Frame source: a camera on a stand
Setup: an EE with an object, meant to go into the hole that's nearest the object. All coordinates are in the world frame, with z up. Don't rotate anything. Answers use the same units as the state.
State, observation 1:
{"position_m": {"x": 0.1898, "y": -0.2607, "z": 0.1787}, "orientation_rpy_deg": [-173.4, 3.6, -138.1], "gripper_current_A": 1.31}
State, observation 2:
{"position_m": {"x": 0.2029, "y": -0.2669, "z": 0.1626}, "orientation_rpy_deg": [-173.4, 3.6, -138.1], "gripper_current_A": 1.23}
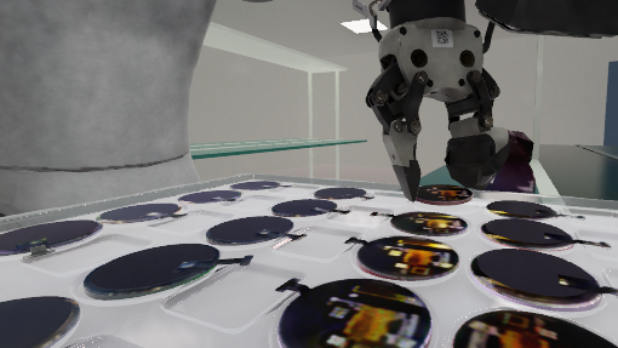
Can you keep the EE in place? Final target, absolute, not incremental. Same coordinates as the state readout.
{"x": 0.2029, "y": -0.2669, "z": 0.1626}
